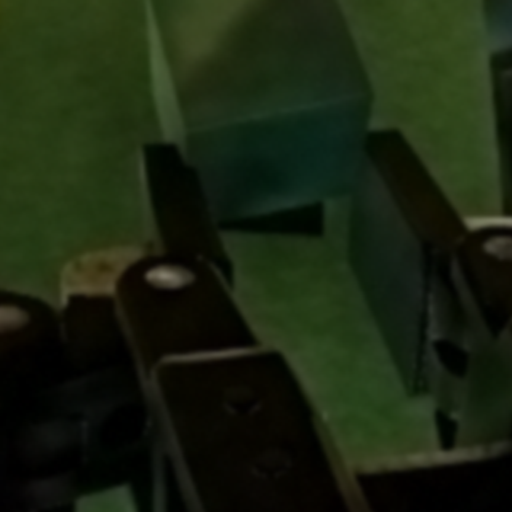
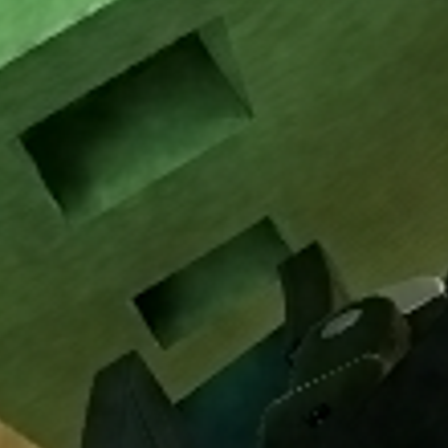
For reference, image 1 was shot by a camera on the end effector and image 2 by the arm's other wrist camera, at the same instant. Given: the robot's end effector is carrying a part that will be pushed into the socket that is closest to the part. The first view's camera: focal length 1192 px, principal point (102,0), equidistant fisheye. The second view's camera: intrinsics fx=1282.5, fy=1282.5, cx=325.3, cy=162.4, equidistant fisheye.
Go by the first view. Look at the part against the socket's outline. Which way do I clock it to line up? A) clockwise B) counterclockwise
A
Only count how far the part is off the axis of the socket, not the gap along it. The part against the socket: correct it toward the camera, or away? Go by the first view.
away
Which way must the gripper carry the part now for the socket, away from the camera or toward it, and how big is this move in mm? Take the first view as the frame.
Away from the camera, 8.6 mm.
